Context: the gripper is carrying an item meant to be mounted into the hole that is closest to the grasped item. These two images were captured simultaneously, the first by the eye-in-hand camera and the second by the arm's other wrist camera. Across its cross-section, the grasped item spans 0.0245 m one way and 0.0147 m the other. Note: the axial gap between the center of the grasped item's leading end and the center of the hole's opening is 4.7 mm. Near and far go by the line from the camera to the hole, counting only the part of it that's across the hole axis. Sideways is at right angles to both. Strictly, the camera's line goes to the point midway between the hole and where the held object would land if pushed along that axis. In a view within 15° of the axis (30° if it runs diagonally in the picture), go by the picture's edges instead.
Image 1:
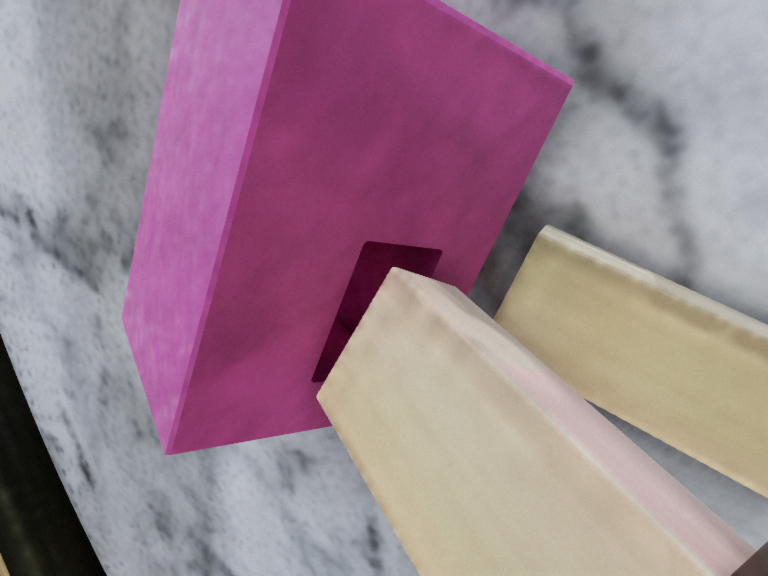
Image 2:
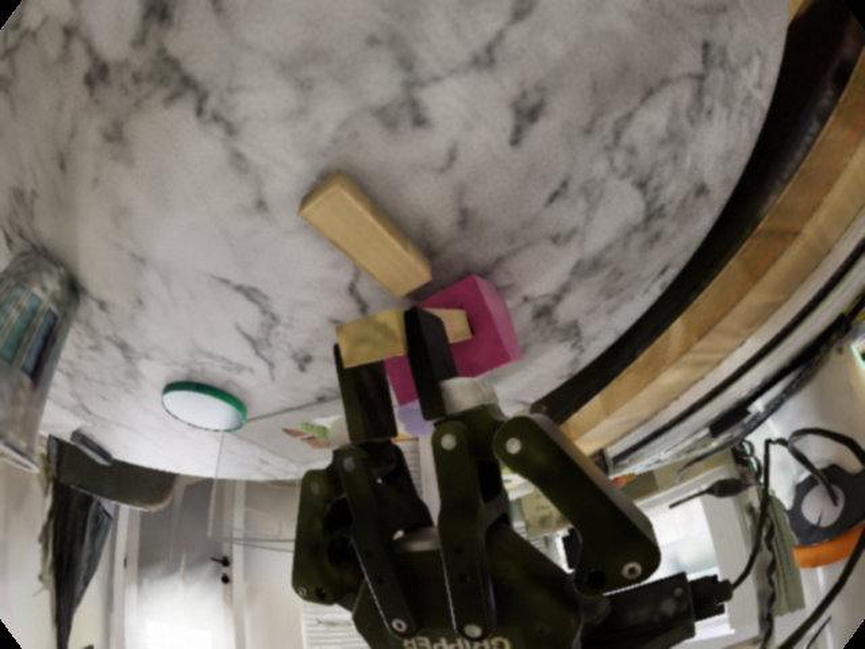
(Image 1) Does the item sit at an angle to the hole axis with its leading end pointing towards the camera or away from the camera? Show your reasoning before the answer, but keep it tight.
Leading end at (386, 340)
30 mm back along its center line: (514, 494)
If it were straight, that would be at (523, 491)
The difference has a component of 3.5 px towards the camera
At about 2.53 px/mm, that's 3.5 / 2.53 = 1.4 mm
Its back end leans asin(1.4 / 30) = 3° that way, so its leading end points away from the camera
Final answer: Away

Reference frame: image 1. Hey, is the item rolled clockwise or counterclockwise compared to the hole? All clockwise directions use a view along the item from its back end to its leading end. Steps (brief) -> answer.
Across its leading end, its midline runs from (349, 399) to (425, 275)
Matched to the hole, that would run from (359, 399) to (415, 273)
So it's rolled about 10° clockwise
Final answer: Clockwise

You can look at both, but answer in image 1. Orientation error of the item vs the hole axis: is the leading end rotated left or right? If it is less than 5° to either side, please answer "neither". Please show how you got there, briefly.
Leading end at (386, 340)
30 mm back along its center line: (514, 494)
If it were straight, that would be at (523, 491)
The difference has a component of 8.7 px left
At about 8.61 px/mm, that's 8.7 / 8.61 = 1.0 mm
Its back end leans asin(1.0 / 30) = 2° that way, so its leading end points right
Final answer: neither

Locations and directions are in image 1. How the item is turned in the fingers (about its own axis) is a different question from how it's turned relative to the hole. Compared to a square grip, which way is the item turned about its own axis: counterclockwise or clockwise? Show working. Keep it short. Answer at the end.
Across its leading end, its midline runs from (349, 399) to (425, 275)
Square in the fingers, that would run from (356, 399) to (418, 273)
So it's rolled about 7° clockwise
Final answer: Clockwise
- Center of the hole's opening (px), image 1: (377, 316)
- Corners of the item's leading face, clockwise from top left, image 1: (391, 264), (455, 285), (382, 401), (313, 396)
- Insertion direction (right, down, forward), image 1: [-0.54, -0.52, 0.66]
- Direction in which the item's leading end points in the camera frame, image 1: [-0.49, -0.52, 0.70]
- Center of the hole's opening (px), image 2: (446, 329)
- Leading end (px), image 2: (446, 329)
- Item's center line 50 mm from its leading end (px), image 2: (401, 335)
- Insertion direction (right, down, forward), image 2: [0.40, 0.02, 0.91]
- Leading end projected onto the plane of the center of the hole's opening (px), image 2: (449, 329)
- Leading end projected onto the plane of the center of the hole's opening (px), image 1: (370, 323)

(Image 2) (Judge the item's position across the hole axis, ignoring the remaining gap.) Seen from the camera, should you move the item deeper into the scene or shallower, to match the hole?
Deeper
